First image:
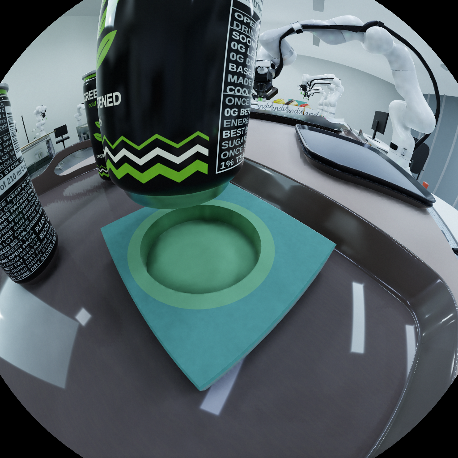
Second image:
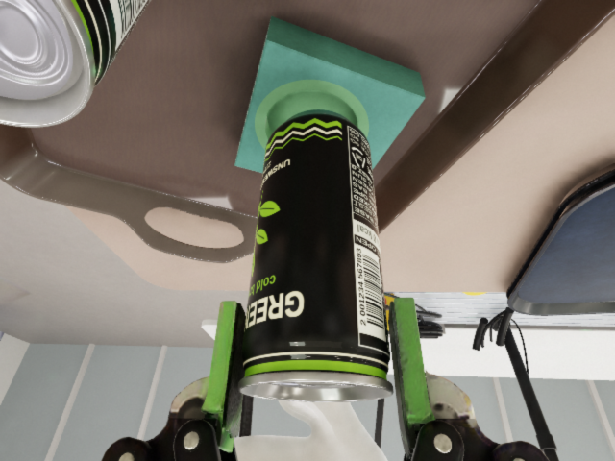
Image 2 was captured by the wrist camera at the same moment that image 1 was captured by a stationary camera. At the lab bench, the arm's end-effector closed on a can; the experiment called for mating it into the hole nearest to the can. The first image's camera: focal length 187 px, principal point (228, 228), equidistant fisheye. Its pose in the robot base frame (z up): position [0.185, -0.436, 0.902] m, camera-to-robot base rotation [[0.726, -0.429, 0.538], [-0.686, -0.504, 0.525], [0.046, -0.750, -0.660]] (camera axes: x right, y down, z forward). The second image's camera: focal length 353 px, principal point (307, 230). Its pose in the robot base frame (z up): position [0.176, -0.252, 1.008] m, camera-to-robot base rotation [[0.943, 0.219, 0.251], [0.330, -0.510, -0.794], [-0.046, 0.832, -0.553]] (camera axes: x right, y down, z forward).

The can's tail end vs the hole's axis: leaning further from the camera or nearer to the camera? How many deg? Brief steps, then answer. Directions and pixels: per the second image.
If it were straight, the can would be seen about 42° from end-on
It's seen about 44° from end-on
Its tail end leans 44 - 42 = 2° further from the camera, so its leading end points nearer to the camera
Answer: 2° further

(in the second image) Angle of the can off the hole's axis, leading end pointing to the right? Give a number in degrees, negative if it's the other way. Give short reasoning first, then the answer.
Leading end at (317, 142)
50 mm back along its center line: (316, 223)
If it were straight, that would be at (314, 221)
The difference has a component of 2.7 px to the right
At about 2.26 px/mm, that's 2.7 / 2.26 = 1.2 mm
Its tail end leans asin(1.2 / 50) = 1° that way, so its leading end points to the left
Answer: -1

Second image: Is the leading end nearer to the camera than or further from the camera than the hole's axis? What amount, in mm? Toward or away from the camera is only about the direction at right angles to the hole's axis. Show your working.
The second image: leading end at (317, 142), hole at (311, 131)
The first image: leading end at (176, 180), hole at (199, 239)
Let g be the gap along the axis, d the offset away from the second image's camera, and s the offset to the right in the second image
s ≈ 3.8 mm
In the second image it looks 5.6 mm out along the axis: 0.65 g + 0.76 d - 0.01 s = 5.6
In the first image it looks 25.0 mm out along the axis: 0.72 g - 0.44 d + 0.55 s = 25.0
Solving: g = 23.9 mm, d = -13.0 mm
Answer: 13.0 mm nearer
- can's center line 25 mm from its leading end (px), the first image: (174, 119)
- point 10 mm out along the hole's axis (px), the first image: (198, 221)
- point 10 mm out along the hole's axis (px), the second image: (310, 142)
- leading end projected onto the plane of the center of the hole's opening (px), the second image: (319, 112)
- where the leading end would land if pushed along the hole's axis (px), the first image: (182, 224)

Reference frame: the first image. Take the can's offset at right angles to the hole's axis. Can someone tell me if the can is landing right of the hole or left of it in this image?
It's landing left of it.
